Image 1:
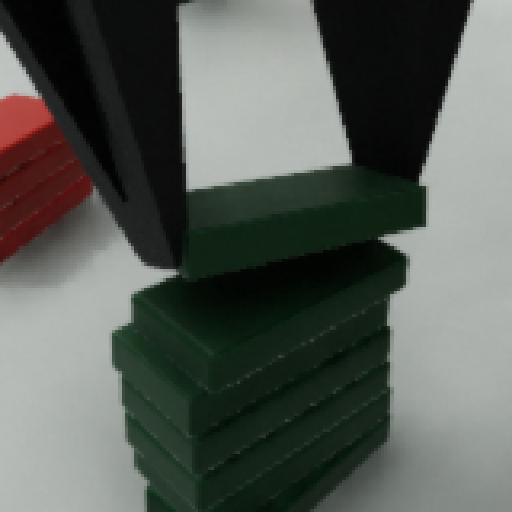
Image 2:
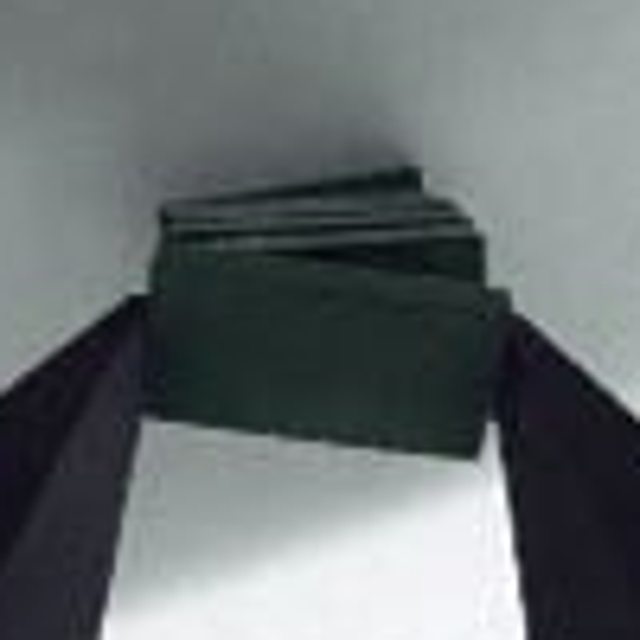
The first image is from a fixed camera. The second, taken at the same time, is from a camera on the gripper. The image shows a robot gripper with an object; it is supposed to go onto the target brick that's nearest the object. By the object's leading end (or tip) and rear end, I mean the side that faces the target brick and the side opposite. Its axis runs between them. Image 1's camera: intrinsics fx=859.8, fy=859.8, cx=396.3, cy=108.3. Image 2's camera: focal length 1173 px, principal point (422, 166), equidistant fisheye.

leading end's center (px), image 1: (284, 234)
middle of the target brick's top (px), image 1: (278, 272)
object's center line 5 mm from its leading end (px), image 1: (283, 204)
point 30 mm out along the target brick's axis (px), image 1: (285, 101)
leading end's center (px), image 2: (322, 340)
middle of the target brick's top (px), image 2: (321, 326)
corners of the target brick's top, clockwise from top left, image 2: (147, 254), (482, 233), (485, 392), (162, 417)
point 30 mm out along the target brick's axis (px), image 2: (345, 411)
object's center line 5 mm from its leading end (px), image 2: (321, 361)
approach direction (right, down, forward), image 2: [-0.17, -0.16, 0.97]
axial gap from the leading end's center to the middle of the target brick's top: 7.1 mm
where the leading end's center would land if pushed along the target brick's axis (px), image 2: (317, 323)
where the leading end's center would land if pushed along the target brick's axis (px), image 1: (282, 272)

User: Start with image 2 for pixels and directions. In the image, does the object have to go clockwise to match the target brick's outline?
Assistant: No.

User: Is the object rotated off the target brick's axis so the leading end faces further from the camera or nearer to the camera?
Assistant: nearer

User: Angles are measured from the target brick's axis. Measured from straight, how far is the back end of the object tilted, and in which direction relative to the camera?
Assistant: 10°, away from the camera

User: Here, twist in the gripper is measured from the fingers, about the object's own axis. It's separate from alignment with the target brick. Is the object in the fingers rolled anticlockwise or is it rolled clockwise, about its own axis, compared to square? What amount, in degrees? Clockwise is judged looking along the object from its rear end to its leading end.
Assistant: 6° clockwise

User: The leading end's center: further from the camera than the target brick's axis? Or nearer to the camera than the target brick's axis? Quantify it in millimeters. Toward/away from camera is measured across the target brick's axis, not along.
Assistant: 0.6 mm nearer

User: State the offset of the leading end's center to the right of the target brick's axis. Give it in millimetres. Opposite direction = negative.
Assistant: -0.3
